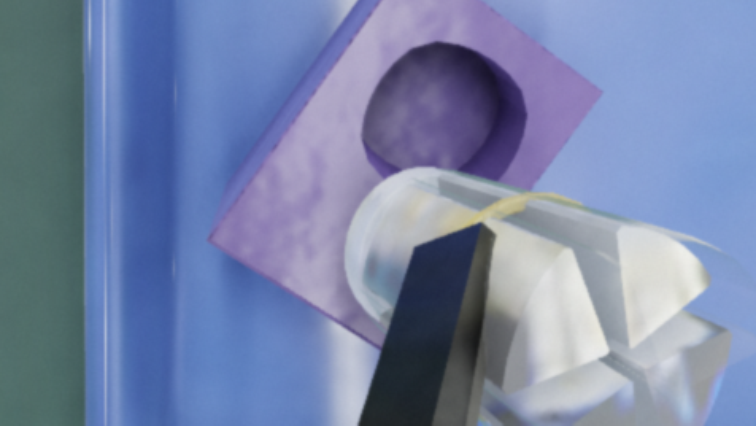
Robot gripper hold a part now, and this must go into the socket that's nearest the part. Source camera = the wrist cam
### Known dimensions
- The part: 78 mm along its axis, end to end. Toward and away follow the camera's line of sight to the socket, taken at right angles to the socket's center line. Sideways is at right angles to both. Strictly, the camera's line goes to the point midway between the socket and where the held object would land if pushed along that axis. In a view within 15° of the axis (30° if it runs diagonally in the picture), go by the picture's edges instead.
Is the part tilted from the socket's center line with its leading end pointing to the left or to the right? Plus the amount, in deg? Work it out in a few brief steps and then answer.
Leading end at (416, 245)
50 mm back along its center line: (551, 320)
If it were straight, that would be at (457, 349)
The difference has a component of 96.3 px to the right
At about 5.91 px/mm, that's 96.3 / 5.91 = 16.3 mm
Its back end leans asin(16.3 / 50) = 19° that way, so its leading end points to the left
So: Left, 19°
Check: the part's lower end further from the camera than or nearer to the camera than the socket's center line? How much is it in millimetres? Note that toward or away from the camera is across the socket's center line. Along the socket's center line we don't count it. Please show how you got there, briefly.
Leading end at (416, 245), socket at (445, 125)
Gap along the axis ≈ 21.8 mm
Pushed straight in, it lands at (404, 215)
Its miss has a component of 57.7 px further from the camera
Scale that way ≈ 3.81 px/mm
Offset = 57.7 / 3.81 = 15.1 mm
So: Further, 15.1 mm
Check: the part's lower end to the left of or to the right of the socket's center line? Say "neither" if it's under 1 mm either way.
Left
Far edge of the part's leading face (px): (449, 306)
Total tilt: 20°
